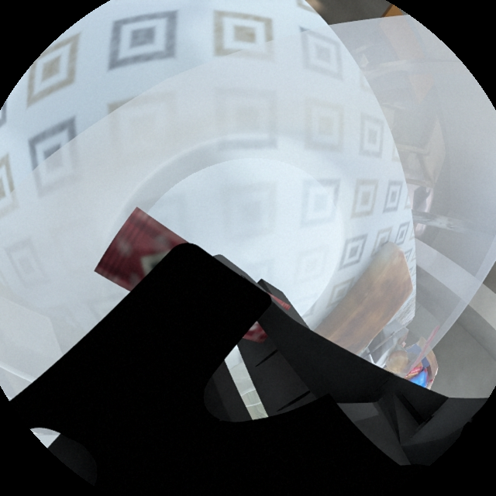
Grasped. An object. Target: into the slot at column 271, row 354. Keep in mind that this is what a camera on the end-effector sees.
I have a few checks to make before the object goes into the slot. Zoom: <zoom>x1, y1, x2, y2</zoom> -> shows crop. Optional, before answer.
<zoom>120, 160, 390, 430</zoom>
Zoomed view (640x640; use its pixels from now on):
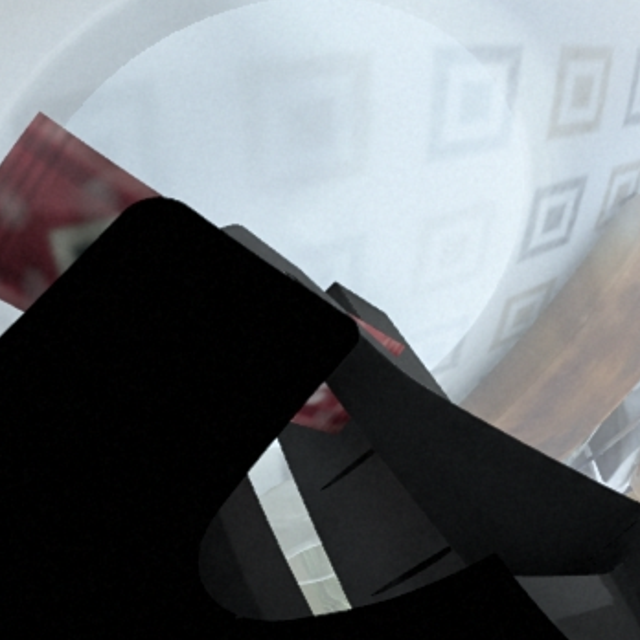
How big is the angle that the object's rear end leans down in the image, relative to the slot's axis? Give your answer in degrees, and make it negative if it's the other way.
-1
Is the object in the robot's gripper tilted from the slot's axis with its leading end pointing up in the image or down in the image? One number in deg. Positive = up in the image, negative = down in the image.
-1
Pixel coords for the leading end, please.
(371, 392)
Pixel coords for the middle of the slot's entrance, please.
(360, 460)
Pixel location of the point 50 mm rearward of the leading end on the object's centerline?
(194, 312)
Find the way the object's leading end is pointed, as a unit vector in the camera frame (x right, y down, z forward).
[0.66, 0.51, 0.55]
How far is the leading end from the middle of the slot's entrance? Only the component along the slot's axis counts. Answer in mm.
4.7 mm
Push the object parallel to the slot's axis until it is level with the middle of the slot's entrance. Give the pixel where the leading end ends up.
(382, 396)
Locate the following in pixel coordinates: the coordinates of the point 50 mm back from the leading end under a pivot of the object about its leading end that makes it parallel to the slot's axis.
(195, 315)
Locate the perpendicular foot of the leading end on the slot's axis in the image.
(348, 458)
